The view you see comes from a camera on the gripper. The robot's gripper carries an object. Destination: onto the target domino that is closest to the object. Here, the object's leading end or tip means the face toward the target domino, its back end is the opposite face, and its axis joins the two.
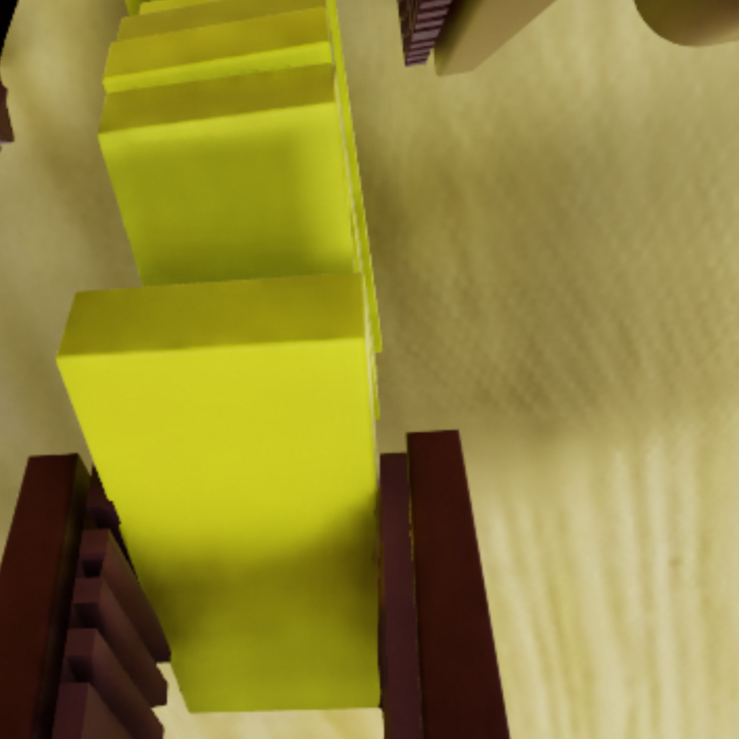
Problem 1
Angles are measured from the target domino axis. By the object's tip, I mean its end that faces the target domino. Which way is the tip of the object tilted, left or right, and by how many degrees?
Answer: Right, 3 degrees

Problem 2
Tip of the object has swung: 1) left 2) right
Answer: 2

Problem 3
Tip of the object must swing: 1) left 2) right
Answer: 1
